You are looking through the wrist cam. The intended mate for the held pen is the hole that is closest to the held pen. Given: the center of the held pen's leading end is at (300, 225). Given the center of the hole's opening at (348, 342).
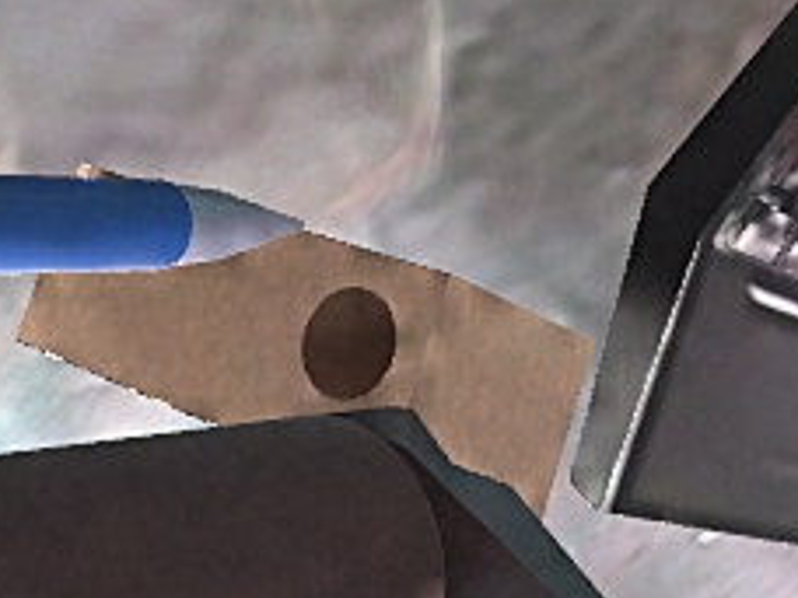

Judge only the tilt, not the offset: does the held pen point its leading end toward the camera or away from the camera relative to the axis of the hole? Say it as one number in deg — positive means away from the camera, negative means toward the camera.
4
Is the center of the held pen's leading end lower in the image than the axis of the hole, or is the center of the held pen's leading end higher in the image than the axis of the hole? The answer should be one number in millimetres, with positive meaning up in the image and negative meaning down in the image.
9.6
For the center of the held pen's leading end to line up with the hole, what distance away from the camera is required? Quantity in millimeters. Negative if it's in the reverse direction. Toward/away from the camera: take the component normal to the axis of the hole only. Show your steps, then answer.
Leading end at (300, 225), hole at (348, 342)
Gap along the axis ≈ 20.6 mm
Pushed straight in, it lands at (407, 274)
Its miss has a component of 30.2 px toward the camera
Scale that way ≈ 7.31 px/mm
Offset = 30.2 / 7.31 = 4.1 mm
Answer: 4.1
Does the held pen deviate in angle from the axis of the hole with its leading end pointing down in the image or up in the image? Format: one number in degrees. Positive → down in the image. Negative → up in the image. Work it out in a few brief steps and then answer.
Leading end at (300, 225)
30 mm back along its center line: (99, 224)
If it were straight, that would be at (110, 137)
The difference has a component of 84.1 px down in the image
At about 11.12 px/mm, that's 84.1 / 11.12 = 7.6 mm
Its rear end leans asin(7.6 / 30) = 15° that way, so its leading end points up in the image
Answer: -15
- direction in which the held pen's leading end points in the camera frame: [0.65, 0.13, 0.75]
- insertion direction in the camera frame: [0.62, 0.39, 0.68]
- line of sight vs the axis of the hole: 36°
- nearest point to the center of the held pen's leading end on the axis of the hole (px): (237, 299)
